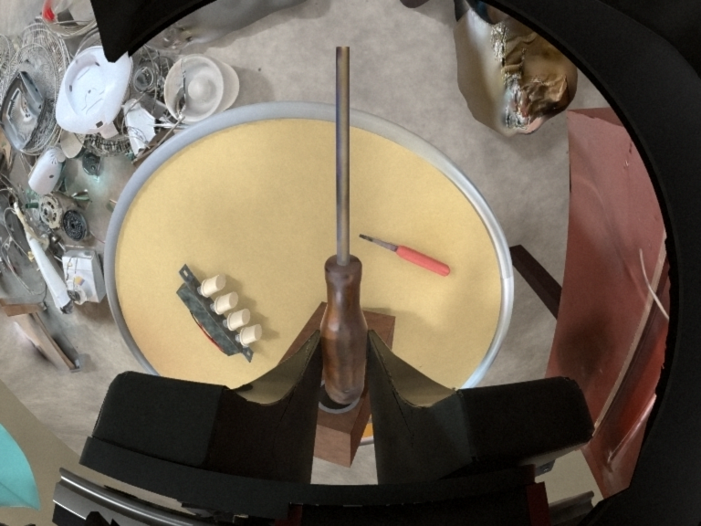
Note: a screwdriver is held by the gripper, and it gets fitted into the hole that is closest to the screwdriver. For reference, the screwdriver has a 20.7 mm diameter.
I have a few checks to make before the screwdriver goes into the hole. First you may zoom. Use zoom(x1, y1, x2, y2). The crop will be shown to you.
zoom(220, 230, 430, 440)
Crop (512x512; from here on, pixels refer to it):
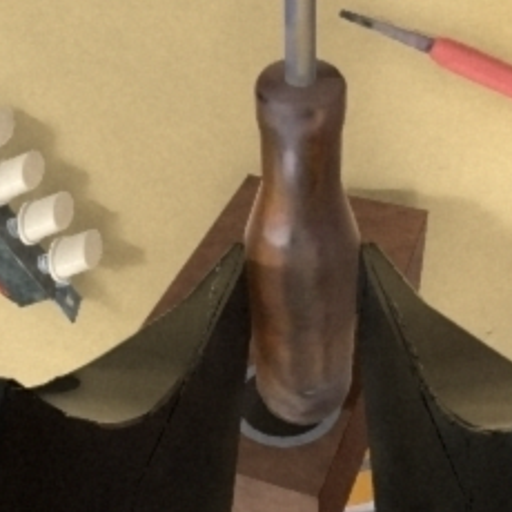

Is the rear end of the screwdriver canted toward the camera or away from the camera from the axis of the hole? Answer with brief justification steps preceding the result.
If it were straight, the screwdriver would be seen about 38° from end-on
It's seen about 34° from end-on
Its rear end leans 38 - 34 = 4° toward the camera, so its leading end points away from the camera
=> toward

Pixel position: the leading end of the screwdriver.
(303, 394)

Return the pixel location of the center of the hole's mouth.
(284, 400)

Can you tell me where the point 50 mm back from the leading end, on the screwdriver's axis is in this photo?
(302, 239)

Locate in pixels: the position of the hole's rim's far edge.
(283, 365)

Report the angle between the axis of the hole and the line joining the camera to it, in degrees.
37°

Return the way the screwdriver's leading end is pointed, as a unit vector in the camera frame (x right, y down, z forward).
[-0.01, 0.84, 0.54]

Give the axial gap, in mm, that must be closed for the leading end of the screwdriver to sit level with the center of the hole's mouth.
4.9 mm

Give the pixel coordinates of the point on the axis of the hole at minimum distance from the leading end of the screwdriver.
(283, 387)

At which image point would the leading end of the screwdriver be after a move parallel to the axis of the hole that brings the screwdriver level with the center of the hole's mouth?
(303, 407)

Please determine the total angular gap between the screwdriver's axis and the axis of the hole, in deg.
4°
